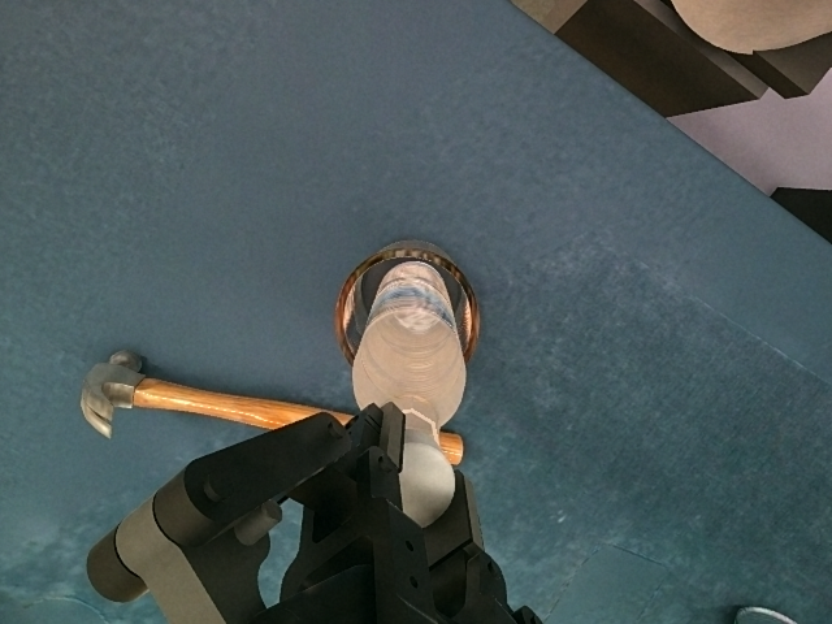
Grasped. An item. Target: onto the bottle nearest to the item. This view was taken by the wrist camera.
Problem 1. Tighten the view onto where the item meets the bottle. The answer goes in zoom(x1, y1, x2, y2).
zoom(320, 370, 490, 540)
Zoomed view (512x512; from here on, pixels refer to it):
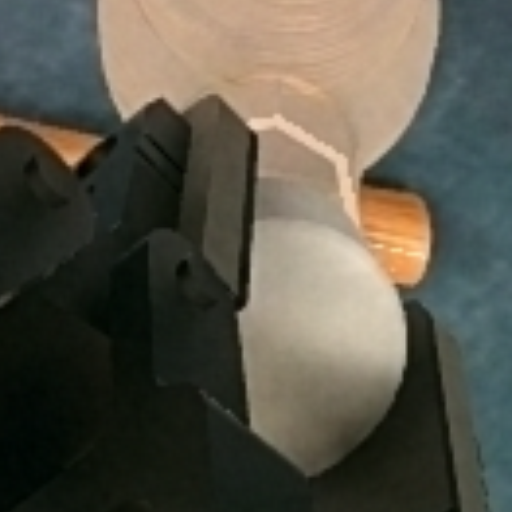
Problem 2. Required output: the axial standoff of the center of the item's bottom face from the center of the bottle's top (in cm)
1.01
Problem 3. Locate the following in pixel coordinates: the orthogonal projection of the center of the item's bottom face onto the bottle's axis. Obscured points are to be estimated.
(256, 252)
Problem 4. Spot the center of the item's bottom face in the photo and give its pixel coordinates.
(251, 303)
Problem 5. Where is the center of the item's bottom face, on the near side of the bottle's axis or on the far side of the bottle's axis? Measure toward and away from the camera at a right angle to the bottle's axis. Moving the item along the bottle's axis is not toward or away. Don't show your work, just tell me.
Far side
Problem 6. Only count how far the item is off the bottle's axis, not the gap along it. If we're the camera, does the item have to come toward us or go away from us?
toward us
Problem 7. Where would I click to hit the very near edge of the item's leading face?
(255, 176)
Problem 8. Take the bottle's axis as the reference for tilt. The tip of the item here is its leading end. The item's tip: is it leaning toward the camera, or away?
away
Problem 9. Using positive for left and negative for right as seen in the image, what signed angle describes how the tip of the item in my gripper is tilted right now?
10.9°
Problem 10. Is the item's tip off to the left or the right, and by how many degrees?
The left, 10.9°
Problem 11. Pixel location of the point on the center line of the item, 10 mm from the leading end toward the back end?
(266, 341)
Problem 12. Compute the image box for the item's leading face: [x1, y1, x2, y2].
[120, 177, 378, 428]
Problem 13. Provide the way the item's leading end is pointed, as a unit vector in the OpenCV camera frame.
[-0.19, -0.13, 0.97]
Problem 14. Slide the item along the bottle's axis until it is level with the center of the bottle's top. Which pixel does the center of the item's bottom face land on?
(254, 258)
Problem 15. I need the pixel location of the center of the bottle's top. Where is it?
(259, 209)
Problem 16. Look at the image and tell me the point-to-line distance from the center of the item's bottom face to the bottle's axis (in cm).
0.66
